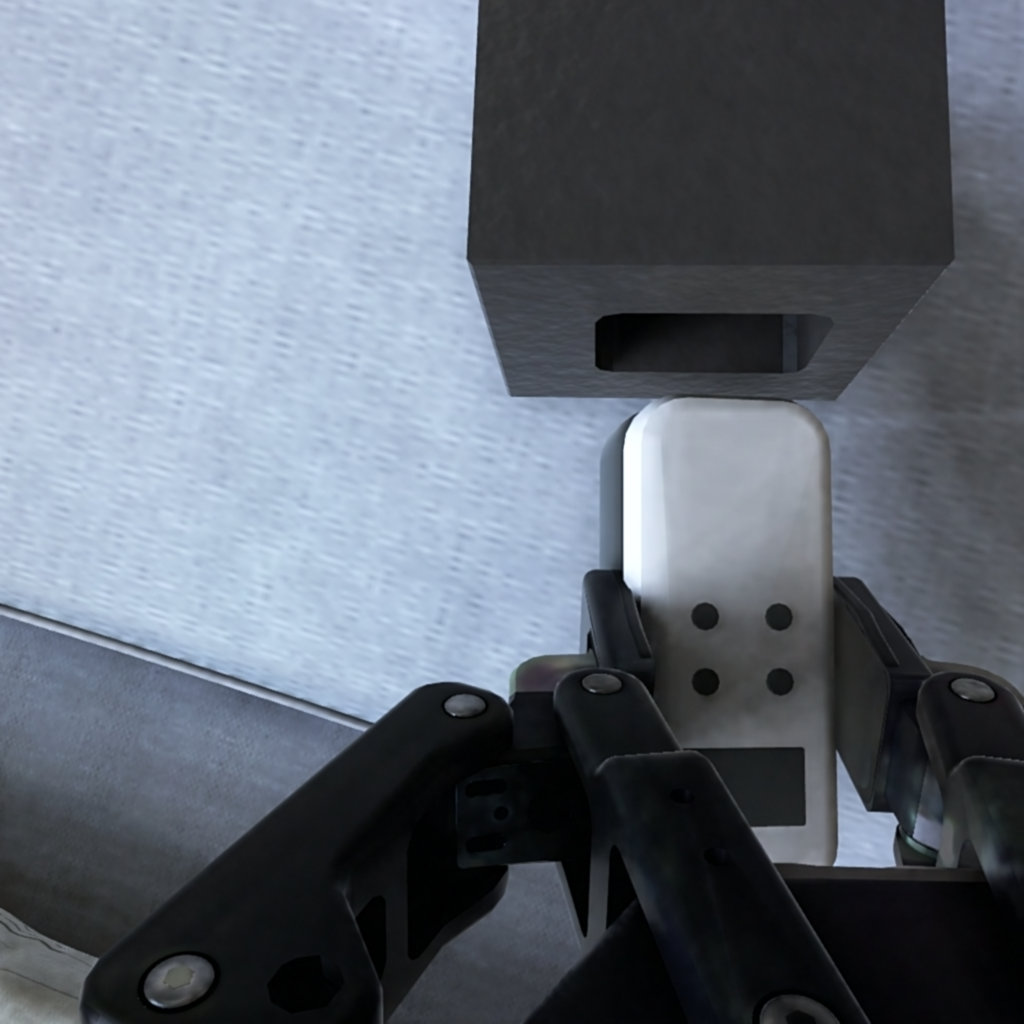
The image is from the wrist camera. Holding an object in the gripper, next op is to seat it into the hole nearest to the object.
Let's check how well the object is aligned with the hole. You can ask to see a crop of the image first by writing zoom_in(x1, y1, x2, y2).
zoom_in(390, 170, 1010, 790)
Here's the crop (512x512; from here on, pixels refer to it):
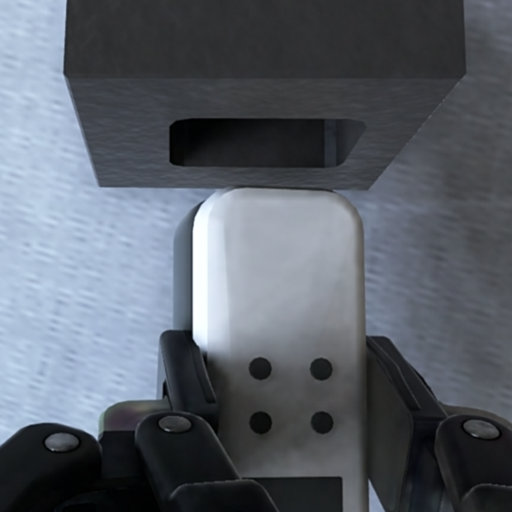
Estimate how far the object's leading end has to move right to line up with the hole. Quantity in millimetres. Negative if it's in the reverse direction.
-0.6
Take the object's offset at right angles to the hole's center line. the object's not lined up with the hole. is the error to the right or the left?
to the right
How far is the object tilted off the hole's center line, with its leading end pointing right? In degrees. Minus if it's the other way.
-1
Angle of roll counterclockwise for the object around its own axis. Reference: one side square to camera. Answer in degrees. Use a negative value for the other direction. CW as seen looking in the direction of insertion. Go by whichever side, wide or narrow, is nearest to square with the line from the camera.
-20
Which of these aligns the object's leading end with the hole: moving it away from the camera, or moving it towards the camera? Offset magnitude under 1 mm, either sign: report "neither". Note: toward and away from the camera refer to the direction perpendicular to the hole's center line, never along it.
Towards
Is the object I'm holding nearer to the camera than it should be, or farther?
It's farther than it should be.
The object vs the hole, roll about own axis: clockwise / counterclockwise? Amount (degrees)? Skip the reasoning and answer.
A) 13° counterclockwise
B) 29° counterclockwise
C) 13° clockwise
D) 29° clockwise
C
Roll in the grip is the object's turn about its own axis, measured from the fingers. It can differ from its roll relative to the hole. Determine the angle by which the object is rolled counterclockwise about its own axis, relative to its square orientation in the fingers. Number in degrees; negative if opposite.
-9
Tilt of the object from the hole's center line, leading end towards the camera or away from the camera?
Towards
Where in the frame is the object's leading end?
(263, 195)
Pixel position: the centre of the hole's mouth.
(261, 145)
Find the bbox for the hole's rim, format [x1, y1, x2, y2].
[168, 117, 372, 168]
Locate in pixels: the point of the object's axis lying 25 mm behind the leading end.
(265, 315)
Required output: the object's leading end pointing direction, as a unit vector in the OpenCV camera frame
[0.01, -1.00, 0.09]
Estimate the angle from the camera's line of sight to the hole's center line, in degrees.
71
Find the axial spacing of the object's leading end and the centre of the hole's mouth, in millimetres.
5.4
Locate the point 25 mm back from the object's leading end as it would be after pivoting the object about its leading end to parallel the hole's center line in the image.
(263, 314)
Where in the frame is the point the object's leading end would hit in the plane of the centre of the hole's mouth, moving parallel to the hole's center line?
(264, 170)
